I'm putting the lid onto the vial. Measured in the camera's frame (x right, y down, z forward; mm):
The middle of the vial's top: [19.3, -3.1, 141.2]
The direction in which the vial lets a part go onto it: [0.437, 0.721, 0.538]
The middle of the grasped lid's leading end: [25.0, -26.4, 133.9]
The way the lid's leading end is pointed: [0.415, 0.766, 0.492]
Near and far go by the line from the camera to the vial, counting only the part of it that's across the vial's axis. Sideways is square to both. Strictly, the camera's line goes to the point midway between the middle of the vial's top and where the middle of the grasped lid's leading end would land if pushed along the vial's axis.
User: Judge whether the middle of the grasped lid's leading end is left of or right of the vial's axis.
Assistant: Right
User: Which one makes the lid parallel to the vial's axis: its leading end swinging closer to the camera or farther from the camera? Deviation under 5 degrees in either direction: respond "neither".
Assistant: neither
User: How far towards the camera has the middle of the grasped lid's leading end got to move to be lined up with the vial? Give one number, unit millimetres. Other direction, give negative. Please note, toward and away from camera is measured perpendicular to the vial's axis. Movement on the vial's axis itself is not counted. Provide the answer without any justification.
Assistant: 6.7
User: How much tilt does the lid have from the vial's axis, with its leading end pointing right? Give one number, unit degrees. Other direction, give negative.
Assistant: -2
